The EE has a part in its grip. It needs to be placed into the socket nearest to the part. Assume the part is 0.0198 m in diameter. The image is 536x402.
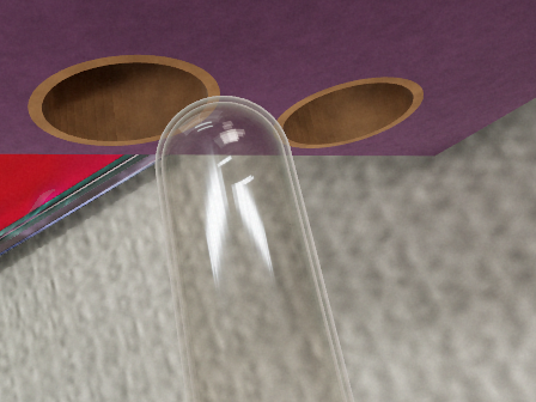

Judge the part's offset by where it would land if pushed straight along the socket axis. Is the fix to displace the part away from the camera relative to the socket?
Yes
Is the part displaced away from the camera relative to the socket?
No
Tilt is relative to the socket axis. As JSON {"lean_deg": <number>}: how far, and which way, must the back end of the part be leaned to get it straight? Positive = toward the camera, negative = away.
{"lean_deg": -4}
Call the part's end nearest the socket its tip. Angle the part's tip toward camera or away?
toward
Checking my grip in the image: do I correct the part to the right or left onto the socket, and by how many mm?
Left, 13 mm
